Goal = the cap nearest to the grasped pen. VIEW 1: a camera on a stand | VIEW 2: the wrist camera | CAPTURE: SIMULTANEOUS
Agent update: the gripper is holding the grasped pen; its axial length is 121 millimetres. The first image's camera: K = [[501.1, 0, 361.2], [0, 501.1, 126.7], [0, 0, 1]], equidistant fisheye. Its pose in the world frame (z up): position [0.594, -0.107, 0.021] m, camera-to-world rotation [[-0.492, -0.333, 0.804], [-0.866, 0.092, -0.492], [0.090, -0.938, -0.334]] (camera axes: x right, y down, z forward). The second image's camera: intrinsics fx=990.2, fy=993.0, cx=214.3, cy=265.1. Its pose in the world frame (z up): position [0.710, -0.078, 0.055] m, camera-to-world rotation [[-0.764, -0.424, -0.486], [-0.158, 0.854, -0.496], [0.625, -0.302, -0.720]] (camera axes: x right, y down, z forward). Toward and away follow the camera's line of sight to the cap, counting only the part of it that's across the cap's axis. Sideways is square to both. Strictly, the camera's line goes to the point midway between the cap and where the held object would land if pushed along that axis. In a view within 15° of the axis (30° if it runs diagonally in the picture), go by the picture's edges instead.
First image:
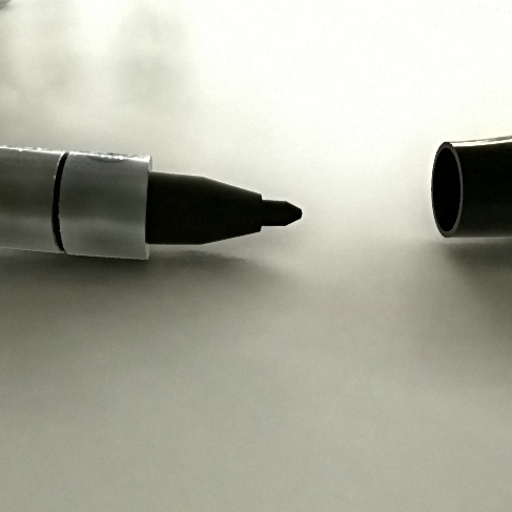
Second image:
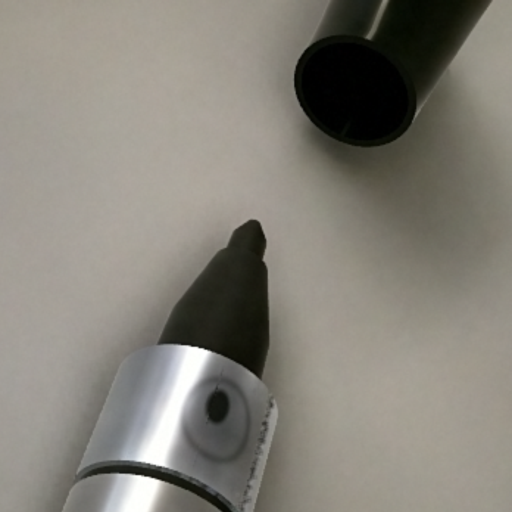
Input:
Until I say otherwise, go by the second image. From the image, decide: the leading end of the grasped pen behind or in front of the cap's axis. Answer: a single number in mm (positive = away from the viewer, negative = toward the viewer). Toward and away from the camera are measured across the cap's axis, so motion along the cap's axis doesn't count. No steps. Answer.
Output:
3.8
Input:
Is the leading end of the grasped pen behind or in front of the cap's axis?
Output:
behind
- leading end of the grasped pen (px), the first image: (302, 213)
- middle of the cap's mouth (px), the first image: (445, 189)
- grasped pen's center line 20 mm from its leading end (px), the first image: (173, 208)
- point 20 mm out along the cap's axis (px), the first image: (321, 190)
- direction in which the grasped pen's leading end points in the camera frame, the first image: [0.94, 0.07, 0.34]
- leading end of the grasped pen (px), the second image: (254, 222)
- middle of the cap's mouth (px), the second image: (353, 92)
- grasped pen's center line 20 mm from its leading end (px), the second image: (207, 366)
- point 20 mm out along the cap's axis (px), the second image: (289, 193)
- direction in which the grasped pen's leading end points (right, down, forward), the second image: [0.25, -0.71, 0.65]
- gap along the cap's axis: 22.9 mm
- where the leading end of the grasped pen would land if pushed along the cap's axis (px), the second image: (330, 107)
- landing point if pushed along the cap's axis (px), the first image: (442, 212)
